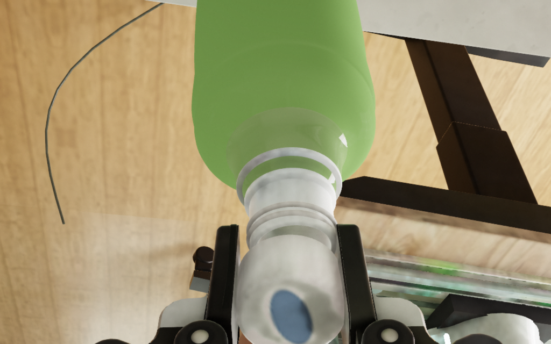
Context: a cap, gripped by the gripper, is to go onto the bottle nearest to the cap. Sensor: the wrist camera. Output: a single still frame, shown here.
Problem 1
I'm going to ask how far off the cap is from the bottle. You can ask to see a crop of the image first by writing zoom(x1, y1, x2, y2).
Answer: zoom(200, 134, 410, 344)
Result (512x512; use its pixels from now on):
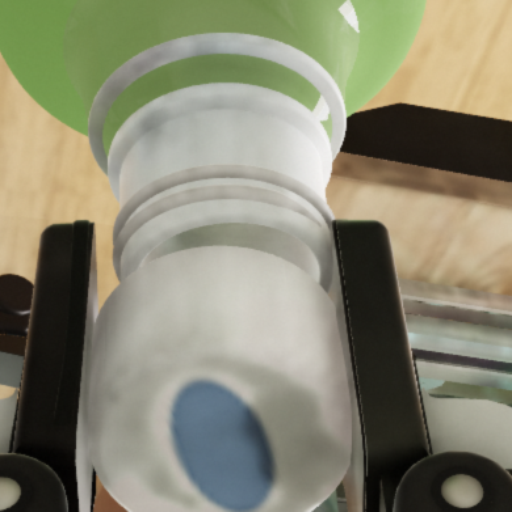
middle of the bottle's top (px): (228, 283)
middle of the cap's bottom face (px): (217, 346)
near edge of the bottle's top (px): (224, 213)
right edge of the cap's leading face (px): (343, 340)
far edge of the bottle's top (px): (231, 345)
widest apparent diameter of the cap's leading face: 252 px
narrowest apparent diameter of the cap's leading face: 195 px
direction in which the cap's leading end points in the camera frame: [-0.01, -0.50, 0.87]
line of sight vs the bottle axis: 53 deg
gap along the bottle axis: 6.0 mm
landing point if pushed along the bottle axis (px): (215, 305)
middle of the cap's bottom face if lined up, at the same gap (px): (230, 324)
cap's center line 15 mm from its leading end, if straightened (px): (223, 458)
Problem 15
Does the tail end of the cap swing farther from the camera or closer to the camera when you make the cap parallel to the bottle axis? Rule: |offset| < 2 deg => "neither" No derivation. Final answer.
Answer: farther
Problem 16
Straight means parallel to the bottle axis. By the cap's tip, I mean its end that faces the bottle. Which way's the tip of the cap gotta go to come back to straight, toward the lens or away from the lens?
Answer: Toward
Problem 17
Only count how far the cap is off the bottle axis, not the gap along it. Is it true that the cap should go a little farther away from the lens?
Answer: No
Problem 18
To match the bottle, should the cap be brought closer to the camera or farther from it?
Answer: Closer
